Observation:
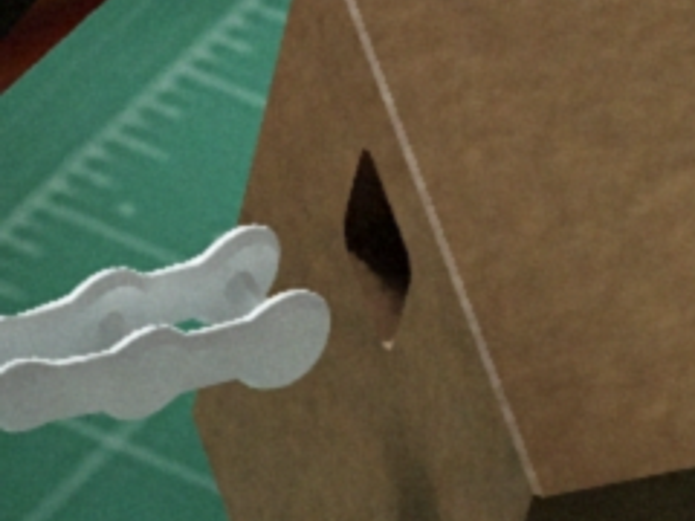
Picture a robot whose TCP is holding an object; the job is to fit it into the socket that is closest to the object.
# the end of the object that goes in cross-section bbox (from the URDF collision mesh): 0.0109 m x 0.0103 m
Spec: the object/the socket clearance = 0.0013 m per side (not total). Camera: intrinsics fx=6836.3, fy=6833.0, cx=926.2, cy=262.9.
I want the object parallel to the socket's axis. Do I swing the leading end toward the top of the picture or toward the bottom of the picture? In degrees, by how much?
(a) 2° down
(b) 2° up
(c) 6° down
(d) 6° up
a
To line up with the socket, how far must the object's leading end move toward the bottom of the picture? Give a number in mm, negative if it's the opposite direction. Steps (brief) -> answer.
Leading end at [301, 298], socket at [376, 250]
Gap along the axis ≈ 5.1 mm
Pushed straight in, it lands at [361, 287]
Its miss has a component of 33.6 px toward the bottom of the picture
Scale that way ≈ 12.48 px/mm
Offset = 33.6 / 12.48 = 2.7 mm
=> -2.7
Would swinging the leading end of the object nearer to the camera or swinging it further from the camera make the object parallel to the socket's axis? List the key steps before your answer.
If it were straight, the object would be seen about 74° from end-on
It's seen about 60° from end-on
Its tail end leans 74 - 60 = 14° nearer to the camera, so its leading end points further from the camera
=> Nearer
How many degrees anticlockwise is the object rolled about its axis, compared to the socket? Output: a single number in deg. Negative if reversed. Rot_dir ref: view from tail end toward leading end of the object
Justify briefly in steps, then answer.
Across its leading end, its midline runs from [269, 256] to [332, 341]
Matched to the socket, that would run from [273, 248] to [329, 349]
So it's rolled about 11° anticlockwise
=> 11
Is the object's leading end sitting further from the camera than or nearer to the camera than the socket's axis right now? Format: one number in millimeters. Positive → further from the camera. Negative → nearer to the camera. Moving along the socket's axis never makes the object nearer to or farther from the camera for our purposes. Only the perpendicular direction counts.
5.8
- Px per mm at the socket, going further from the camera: 3.7
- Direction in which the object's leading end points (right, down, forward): [0.79, -0.19, 0.58]
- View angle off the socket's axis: 73°
